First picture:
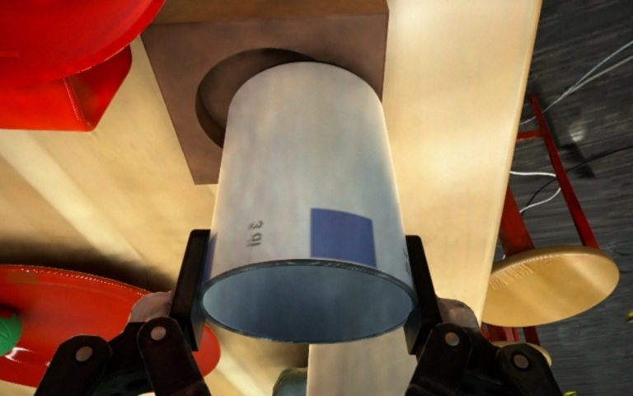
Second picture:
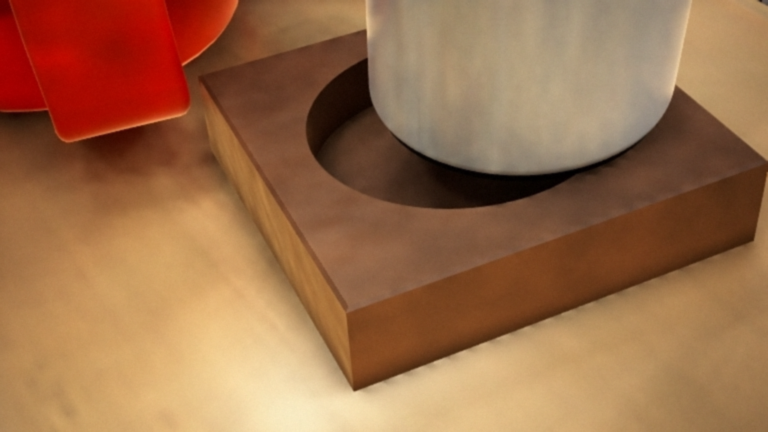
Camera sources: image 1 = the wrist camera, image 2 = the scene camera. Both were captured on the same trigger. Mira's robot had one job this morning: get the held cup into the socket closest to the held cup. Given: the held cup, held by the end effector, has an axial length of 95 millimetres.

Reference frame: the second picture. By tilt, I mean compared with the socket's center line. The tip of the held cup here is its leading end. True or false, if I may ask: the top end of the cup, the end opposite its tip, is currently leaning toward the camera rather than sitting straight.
True

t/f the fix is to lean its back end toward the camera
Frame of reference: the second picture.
false
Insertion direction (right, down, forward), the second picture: [0.05, 0.76, 0.64]
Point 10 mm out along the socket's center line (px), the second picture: [458, 77]
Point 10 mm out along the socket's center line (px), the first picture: [272, 127]

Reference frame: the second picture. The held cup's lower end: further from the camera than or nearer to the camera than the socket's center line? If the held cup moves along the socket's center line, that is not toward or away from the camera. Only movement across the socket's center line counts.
Further

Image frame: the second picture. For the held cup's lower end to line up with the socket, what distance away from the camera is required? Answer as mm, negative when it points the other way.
-6.4
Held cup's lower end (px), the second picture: [519, 88]
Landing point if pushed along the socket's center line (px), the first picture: [305, 113]
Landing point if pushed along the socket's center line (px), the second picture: [519, 98]
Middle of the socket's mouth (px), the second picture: [459, 114]
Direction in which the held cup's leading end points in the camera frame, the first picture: [-0.01, -0.80, 0.60]
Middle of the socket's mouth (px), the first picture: [273, 113]

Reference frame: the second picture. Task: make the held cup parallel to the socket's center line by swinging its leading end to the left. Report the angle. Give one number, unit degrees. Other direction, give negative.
-1.4

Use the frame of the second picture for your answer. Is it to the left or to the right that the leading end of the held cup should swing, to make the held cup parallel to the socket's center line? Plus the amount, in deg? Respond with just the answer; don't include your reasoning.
1.4 degrees right
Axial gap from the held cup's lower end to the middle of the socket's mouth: 2.7 mm
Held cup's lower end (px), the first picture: [305, 117]
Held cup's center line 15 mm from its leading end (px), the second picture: [523, 35]
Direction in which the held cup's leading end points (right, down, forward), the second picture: [0.03, 0.72, 0.69]
